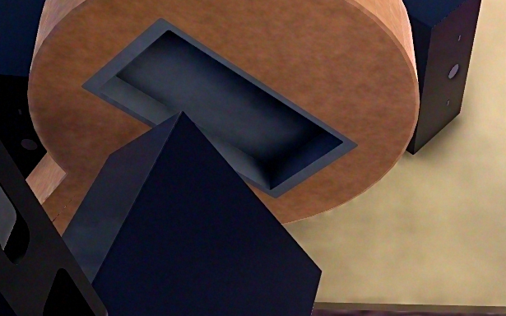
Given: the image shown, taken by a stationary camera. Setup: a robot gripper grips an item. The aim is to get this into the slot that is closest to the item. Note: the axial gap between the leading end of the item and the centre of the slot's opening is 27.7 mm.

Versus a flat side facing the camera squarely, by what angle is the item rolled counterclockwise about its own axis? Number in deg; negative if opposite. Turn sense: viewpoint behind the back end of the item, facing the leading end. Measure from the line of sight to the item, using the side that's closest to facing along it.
-33
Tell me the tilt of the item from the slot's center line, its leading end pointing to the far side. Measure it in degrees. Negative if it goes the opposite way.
15
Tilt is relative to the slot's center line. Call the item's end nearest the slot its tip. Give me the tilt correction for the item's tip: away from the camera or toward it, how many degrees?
Toward the camera, 15°
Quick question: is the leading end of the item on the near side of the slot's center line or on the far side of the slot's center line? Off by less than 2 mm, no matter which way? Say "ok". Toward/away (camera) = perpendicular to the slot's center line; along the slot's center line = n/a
far side
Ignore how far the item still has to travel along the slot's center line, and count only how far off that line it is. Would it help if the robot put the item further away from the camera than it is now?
No
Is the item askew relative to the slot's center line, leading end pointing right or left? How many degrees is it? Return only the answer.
right, 13°
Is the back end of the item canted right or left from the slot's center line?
left
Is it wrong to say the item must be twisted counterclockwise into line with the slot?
No
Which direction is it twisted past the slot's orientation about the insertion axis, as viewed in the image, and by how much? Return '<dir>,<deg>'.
clockwise,7
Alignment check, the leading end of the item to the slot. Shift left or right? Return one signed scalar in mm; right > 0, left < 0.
1.2
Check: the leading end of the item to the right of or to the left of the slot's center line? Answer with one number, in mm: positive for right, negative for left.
-1.2
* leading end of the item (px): (217, 213)
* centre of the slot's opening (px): (223, 116)
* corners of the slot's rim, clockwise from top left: (96, 90), (168, 29), (344, 142), (270, 190)
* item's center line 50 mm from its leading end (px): (177, 311)
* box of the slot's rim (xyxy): [96, 29, 344, 190]
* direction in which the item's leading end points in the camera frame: [0.22, -0.55, 0.81]
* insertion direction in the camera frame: [0.01, -0.76, 0.64]
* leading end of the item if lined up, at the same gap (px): (221, 179)
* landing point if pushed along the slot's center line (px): (219, 151)
